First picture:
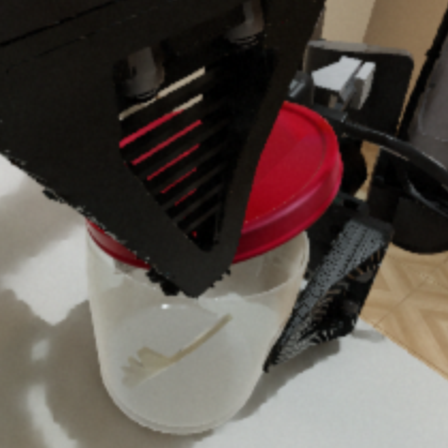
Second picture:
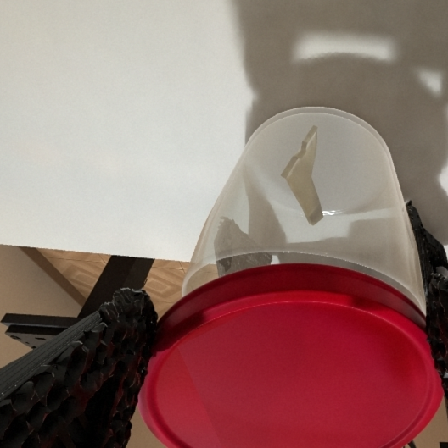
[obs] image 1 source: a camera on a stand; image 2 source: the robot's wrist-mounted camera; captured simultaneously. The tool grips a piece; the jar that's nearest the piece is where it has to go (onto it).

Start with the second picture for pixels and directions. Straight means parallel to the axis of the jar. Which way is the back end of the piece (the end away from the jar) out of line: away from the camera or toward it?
Toward it
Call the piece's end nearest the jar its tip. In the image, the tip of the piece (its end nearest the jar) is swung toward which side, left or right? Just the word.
left
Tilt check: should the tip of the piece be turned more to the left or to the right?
right
